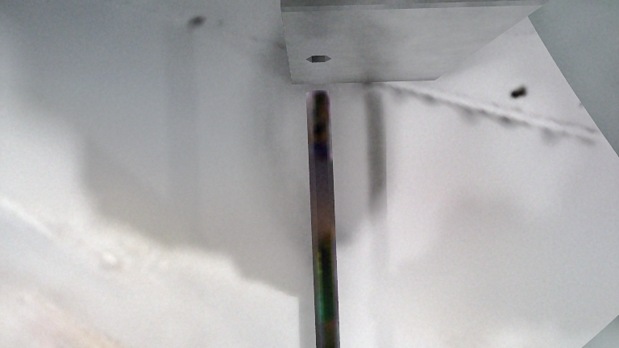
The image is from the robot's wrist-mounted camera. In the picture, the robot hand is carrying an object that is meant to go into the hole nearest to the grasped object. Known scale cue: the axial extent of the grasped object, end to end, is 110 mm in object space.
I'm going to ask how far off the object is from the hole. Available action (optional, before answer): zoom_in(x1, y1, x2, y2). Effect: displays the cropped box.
zoom_in(150, 0, 390, 240)
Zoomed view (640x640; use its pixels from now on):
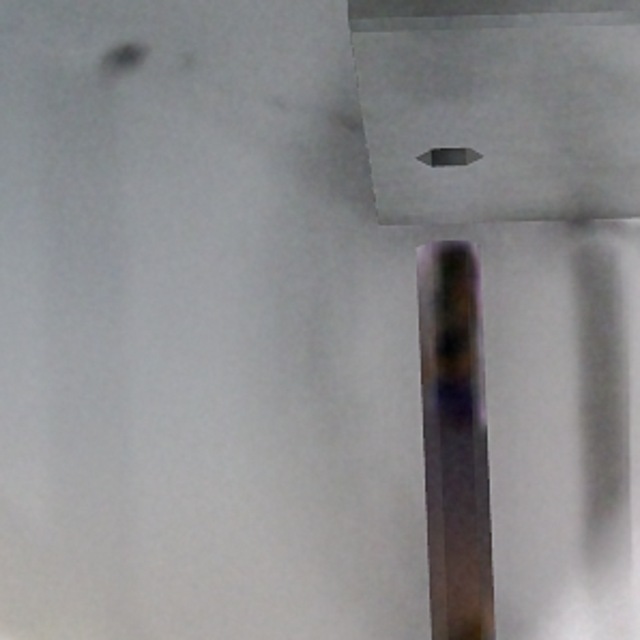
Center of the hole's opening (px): (449, 157)
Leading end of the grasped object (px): (447, 246)
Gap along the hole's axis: 8.3 mm
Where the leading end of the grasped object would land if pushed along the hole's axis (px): (444, 146)
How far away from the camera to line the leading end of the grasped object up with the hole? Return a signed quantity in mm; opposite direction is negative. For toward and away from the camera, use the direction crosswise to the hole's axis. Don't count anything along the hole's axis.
+3.2
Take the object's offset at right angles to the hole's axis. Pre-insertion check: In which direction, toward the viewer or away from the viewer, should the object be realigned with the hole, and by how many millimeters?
Away from the viewer, 3.2 mm
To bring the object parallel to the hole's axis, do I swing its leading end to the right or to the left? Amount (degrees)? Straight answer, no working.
0 deg
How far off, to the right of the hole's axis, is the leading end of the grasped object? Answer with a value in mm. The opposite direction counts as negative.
-0.4
